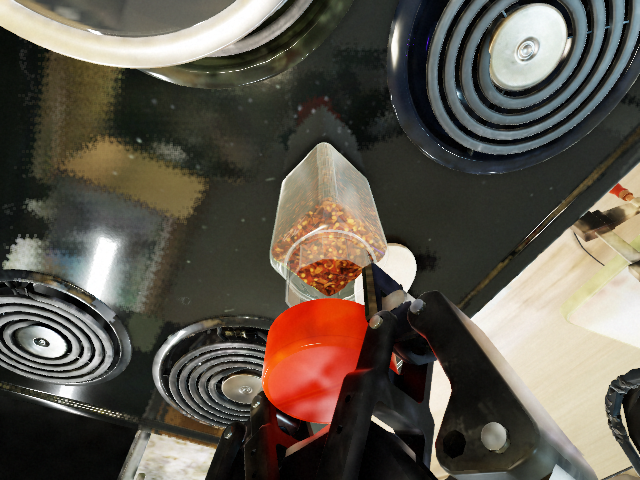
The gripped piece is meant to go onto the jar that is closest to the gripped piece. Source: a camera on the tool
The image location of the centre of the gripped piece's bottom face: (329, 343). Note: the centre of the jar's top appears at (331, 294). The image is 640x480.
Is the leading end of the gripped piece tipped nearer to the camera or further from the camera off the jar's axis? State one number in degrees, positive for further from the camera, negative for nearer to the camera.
0
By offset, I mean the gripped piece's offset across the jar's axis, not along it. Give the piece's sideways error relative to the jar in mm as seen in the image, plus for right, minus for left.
-2.5 mm
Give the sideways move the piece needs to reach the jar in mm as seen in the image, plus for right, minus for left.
+2.5 mm
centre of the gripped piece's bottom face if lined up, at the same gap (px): (334, 343)
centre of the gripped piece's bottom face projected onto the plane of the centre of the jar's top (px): (327, 294)
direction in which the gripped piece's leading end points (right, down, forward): [0.01, -0.56, 0.83]
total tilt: 1 degree
